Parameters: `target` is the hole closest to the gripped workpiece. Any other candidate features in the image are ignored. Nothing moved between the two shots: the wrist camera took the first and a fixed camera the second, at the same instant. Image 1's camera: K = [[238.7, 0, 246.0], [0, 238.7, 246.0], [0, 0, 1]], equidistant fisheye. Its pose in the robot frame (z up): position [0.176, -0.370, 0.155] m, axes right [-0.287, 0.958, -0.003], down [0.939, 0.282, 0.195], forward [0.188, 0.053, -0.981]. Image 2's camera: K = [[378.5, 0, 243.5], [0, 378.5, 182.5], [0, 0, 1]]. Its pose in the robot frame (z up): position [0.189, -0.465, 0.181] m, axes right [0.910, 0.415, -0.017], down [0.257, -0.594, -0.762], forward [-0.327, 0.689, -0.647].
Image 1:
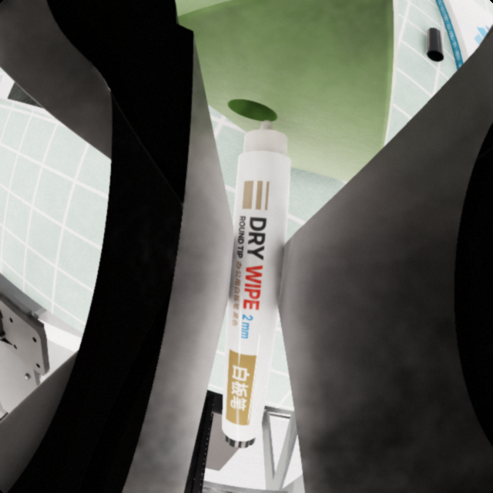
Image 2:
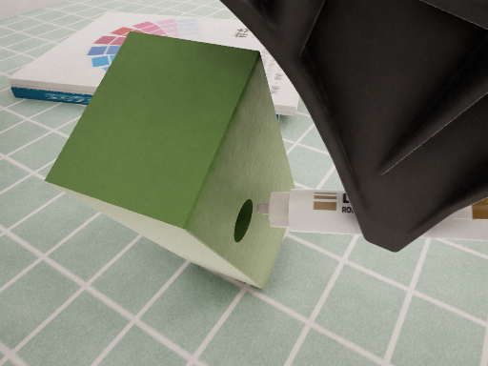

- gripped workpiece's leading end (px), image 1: (267, 120)
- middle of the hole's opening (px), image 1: (252, 111)
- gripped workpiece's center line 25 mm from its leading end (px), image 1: (262, 197)
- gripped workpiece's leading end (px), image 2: (256, 208)
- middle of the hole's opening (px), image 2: (243, 220)
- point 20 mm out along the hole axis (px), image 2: (295, 237)
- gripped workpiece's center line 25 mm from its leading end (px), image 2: (324, 211)
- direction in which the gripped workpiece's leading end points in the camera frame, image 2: [-0.97, -0.02, 0.26]
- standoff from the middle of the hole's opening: 0.0027 m
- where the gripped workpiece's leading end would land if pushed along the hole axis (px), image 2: (249, 206)
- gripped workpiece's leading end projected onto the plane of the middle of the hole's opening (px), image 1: (269, 113)
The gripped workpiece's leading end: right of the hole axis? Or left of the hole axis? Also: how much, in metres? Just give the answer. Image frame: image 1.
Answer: 0.0054 m right
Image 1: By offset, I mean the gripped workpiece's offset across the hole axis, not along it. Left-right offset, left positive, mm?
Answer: -5.4 mm
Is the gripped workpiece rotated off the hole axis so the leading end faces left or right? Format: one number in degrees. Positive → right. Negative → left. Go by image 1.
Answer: -11.6
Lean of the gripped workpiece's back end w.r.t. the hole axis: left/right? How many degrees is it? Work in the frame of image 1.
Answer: 11.6 degrees right
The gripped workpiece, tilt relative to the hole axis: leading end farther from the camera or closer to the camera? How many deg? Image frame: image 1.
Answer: 8.7 degrees farther
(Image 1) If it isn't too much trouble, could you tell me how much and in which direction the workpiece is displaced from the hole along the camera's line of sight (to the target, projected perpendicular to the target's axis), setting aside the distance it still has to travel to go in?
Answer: 2.7 mm toward the camera
